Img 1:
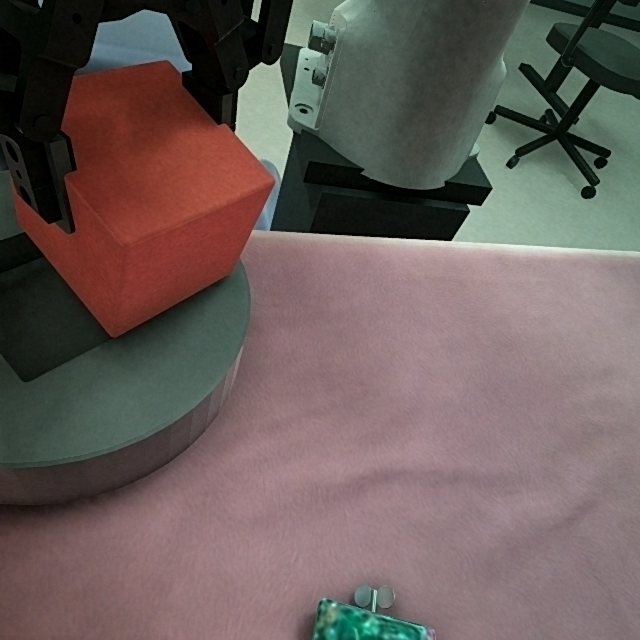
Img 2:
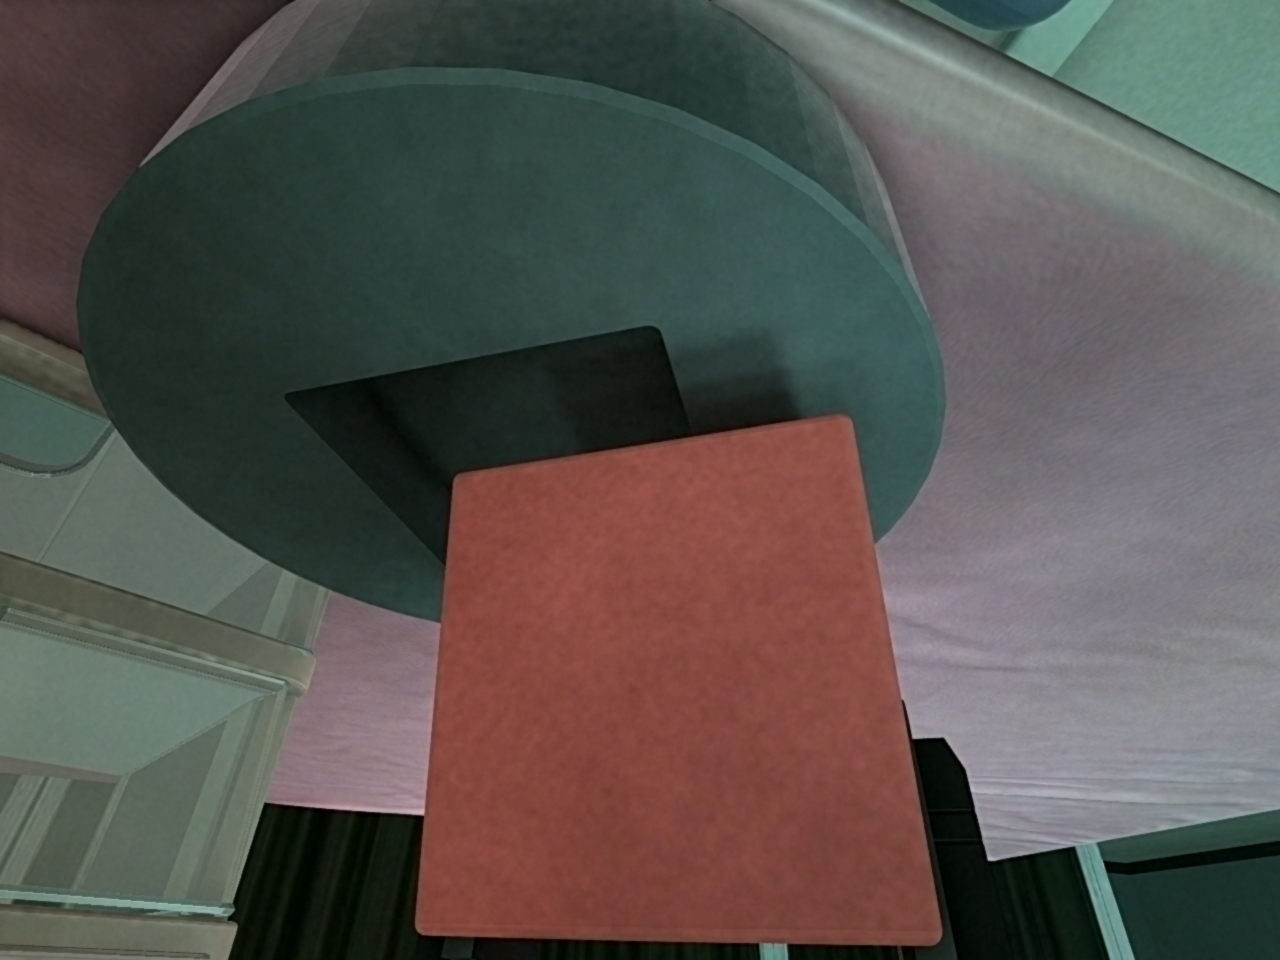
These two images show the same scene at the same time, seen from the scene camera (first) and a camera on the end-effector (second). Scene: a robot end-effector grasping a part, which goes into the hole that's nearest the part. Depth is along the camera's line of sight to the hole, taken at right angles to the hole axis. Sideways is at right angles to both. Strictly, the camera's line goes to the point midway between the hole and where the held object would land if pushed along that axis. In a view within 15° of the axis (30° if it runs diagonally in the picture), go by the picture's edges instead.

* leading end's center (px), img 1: [132, 249]
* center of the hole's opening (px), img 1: [63, 283]
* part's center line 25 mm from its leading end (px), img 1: [137, 217]
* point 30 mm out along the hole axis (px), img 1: [53, 235]
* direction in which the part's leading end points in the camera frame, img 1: [-0.40, 0.45, 0.80]
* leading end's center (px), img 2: [682, 515]
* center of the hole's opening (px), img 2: [534, 482]
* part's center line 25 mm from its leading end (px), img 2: [689, 634]
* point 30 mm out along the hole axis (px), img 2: [517, 605]
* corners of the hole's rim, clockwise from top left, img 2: [277, 394], [658, 323], [727, 549], [458, 579]
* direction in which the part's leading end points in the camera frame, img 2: [-0.03, -0.91, 0.41]
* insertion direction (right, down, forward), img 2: [0.02, -0.81, 0.59]
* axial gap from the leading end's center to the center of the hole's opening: 10 mm
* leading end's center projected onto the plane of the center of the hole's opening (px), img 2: [681, 477]
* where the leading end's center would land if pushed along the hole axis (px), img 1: [133, 263]

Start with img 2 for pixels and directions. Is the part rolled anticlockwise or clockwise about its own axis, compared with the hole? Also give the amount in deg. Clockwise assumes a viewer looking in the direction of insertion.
1° anticlockwise

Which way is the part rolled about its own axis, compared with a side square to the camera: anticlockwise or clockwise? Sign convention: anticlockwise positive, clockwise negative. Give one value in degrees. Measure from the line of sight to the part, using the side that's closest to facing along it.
12

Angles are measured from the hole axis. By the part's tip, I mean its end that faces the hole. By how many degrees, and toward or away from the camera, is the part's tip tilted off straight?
12 degrees, toward the camera.

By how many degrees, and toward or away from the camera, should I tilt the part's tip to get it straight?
12 degrees, away from the camera.

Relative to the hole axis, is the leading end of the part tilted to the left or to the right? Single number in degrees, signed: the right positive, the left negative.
-4

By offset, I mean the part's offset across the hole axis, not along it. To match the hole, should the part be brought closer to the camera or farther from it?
Farther

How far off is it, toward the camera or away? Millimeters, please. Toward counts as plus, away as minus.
+5 mm

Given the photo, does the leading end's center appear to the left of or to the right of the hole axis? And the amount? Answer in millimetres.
32 mm right

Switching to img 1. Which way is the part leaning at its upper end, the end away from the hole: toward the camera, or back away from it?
Toward the camera

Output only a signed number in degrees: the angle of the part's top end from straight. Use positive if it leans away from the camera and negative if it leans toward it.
-11
